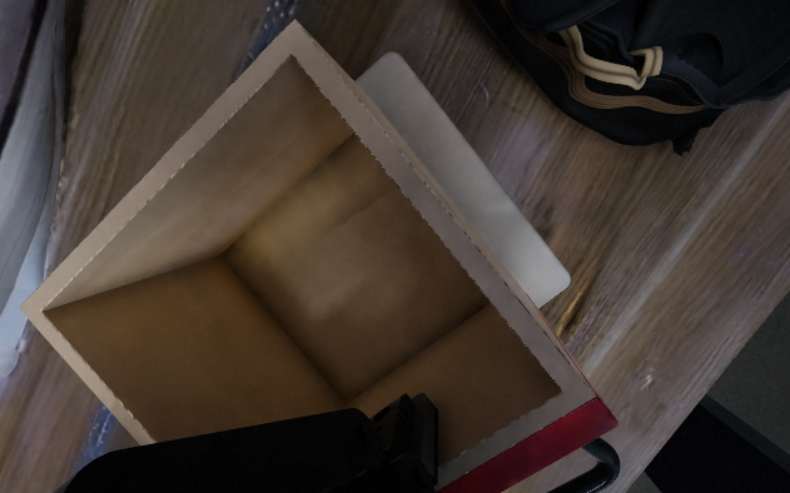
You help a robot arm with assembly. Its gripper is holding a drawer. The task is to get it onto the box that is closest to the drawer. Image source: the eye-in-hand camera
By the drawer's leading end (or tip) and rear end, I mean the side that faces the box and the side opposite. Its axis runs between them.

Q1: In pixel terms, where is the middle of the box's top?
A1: (376, 263)
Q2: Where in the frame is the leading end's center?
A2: (364, 278)
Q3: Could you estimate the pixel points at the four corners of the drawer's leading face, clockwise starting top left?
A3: (208, 252), (373, 100), (537, 306), (356, 428)
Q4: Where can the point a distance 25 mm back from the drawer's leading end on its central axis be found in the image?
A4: (351, 292)
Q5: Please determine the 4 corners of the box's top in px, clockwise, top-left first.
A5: (174, 244), (393, 44), (576, 282), (362, 439)
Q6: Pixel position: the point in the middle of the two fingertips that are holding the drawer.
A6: (425, 450)
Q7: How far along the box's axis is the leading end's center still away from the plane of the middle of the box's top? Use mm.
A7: Can't tell exactly when looking along the axis: roughly 0 to 19 mm. A side view would help.
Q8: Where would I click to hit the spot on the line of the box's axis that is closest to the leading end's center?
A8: (374, 269)
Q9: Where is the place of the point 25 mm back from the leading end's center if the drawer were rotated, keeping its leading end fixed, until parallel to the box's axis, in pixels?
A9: (358, 294)
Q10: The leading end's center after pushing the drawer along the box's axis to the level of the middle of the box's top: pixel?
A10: (366, 271)
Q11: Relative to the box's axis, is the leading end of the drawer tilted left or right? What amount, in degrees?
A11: 7 degrees right
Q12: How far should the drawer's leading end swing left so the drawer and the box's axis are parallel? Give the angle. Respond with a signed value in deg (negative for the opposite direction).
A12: 7
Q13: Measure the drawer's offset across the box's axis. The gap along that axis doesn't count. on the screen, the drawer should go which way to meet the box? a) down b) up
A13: b
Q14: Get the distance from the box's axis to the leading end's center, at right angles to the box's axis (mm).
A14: 6.6
